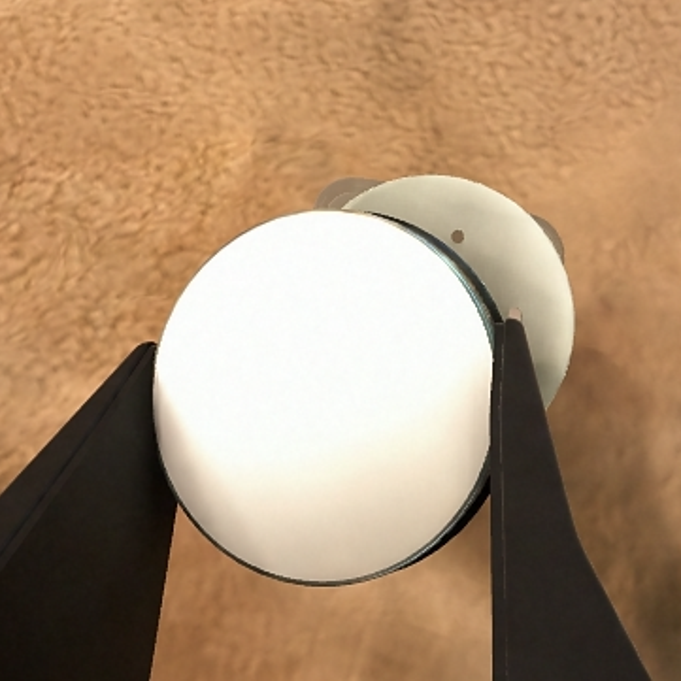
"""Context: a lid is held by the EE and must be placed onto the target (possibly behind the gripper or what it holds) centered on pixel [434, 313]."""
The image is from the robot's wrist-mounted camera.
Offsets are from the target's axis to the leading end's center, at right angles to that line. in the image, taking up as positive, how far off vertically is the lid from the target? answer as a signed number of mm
-9.6 mm
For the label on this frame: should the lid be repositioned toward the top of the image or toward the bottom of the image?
Top
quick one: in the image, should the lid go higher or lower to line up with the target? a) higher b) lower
a
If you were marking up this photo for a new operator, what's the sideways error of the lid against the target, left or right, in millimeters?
Left, 12.6 mm
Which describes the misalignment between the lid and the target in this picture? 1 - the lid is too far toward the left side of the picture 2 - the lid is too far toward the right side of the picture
1
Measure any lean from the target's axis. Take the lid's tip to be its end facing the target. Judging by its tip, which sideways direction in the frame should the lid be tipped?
Left
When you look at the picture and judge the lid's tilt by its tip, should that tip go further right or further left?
The tip should go further left.
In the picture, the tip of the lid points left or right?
right
